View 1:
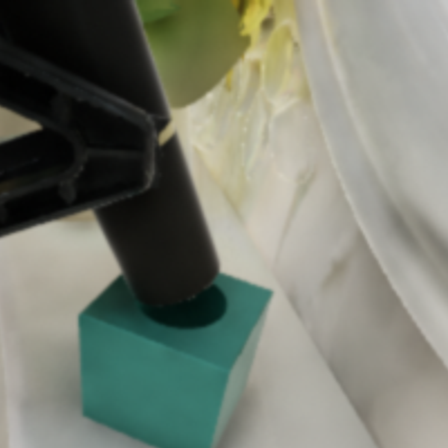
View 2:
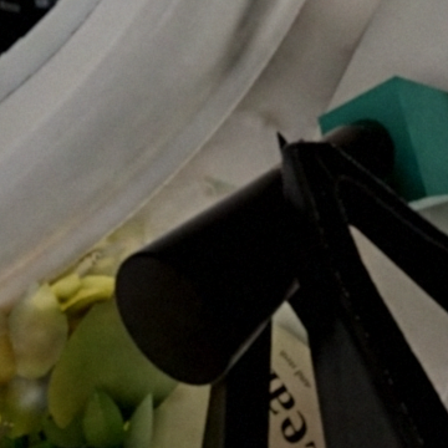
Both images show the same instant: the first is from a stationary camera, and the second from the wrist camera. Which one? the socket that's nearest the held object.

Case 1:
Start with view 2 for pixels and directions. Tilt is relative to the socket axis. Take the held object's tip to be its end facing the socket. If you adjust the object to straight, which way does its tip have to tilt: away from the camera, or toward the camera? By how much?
Toward the camera, 16 degrees
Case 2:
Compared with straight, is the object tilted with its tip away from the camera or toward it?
It's tilted with its tip away from the camera.
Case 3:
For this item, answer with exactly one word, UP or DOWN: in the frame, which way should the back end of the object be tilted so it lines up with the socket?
UP
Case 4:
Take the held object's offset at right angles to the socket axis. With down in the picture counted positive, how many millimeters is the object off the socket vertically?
1.9 mm
